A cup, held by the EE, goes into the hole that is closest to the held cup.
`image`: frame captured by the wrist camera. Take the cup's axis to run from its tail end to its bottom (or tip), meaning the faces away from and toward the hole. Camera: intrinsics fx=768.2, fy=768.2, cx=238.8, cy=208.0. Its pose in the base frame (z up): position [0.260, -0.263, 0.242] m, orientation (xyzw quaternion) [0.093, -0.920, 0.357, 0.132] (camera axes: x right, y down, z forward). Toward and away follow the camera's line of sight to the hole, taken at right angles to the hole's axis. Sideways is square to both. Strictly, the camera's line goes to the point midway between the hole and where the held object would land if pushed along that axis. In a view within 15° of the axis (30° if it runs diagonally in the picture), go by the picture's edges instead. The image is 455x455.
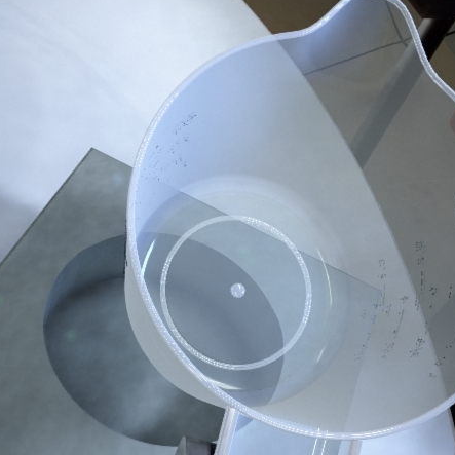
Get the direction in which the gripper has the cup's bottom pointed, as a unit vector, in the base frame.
[-0.01, -0.43, -0.90]
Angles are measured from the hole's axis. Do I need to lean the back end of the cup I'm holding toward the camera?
No.
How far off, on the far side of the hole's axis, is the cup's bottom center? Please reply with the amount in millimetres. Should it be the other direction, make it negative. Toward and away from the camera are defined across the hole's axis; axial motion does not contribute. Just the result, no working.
12
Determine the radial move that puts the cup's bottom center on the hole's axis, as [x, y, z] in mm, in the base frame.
[15.9, 7.7, 0.0]
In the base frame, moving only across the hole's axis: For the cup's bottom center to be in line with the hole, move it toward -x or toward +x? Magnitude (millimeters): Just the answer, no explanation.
16 mm +x
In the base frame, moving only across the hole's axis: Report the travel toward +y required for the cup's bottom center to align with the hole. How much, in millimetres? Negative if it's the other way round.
8
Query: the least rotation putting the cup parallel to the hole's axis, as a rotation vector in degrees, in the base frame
[26, -1, 0]
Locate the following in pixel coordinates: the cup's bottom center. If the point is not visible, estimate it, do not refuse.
(237, 290)
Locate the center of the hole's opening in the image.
(168, 328)
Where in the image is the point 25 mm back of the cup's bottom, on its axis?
(258, 276)
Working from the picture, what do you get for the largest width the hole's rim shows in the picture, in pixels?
246
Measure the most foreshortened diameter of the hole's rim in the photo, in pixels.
206
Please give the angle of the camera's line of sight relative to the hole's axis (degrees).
35
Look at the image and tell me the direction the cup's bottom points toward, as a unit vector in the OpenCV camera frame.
[-0.23, 0.26, 0.94]
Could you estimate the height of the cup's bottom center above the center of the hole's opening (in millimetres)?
16
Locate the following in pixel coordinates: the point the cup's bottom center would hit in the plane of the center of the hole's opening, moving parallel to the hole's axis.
(221, 320)
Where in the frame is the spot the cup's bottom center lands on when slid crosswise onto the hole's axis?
(182, 298)
